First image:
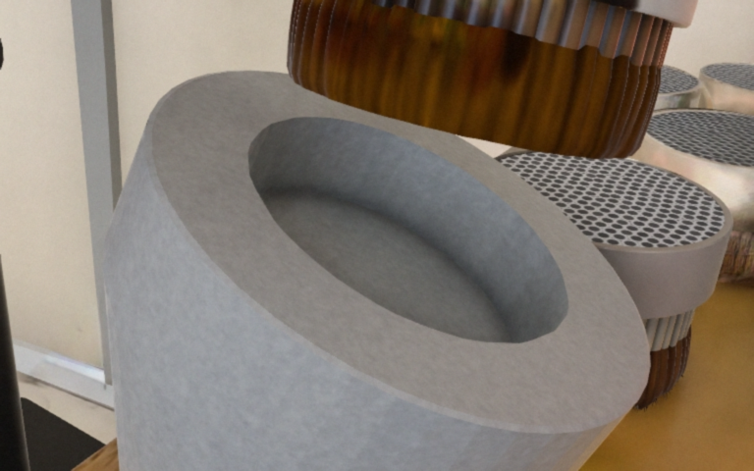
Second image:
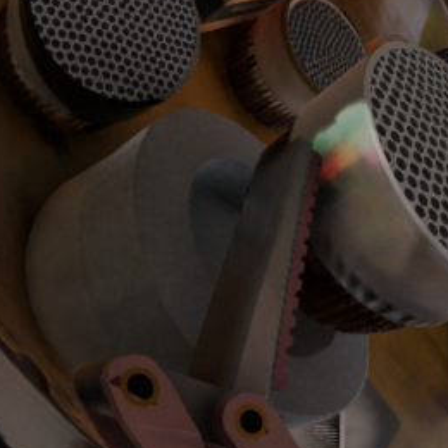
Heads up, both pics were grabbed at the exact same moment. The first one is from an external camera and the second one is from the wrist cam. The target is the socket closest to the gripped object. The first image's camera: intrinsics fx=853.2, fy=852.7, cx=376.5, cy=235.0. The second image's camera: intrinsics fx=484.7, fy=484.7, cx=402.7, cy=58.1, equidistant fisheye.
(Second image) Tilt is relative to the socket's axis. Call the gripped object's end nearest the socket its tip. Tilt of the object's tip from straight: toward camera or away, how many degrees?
Away, 20°

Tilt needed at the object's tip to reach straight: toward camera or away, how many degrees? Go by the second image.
Toward, 20°

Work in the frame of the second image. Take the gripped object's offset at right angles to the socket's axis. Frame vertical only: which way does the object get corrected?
Toward the top

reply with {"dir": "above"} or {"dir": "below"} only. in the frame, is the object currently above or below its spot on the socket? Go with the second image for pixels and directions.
{"dir": "below"}

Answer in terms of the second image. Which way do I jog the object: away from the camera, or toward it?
away

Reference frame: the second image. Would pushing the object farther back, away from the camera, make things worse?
No

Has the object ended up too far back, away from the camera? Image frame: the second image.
No
